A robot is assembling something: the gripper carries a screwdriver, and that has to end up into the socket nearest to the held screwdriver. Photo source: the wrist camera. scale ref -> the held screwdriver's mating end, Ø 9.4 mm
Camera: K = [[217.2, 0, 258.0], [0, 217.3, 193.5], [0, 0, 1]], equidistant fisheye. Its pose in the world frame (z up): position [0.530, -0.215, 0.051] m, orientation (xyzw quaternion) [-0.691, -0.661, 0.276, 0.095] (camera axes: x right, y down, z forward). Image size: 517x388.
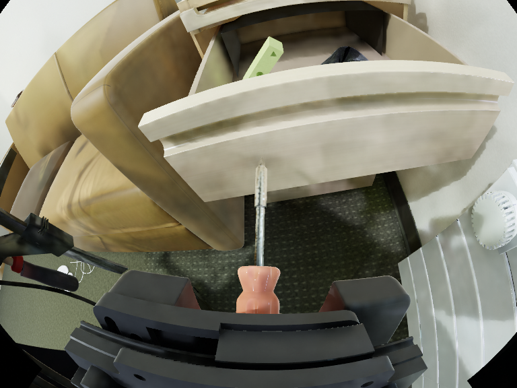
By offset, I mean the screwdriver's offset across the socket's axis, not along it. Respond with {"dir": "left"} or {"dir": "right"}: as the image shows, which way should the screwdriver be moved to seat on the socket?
{"dir": "left"}

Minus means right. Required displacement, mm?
5.1 mm

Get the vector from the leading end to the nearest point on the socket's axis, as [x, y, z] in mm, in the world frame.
[0.0, -5.0, 1.0]

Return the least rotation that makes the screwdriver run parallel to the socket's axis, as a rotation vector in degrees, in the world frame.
[0, -6, 2]

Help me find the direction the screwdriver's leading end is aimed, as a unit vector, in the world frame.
[-0.99, 0.03, 0.11]

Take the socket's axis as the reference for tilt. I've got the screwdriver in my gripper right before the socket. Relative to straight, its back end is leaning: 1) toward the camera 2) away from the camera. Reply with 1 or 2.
2

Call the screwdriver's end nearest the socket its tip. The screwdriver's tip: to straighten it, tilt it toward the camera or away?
Away, by 7°.

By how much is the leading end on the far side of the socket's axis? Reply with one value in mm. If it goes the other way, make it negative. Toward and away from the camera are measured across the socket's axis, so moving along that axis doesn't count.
-0.4
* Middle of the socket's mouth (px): (259, 74)
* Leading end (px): (261, 157)
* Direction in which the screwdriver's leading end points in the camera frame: [0.03, -0.91, 0.41]
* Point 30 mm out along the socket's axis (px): (259, 85)
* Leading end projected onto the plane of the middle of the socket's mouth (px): (263, 74)
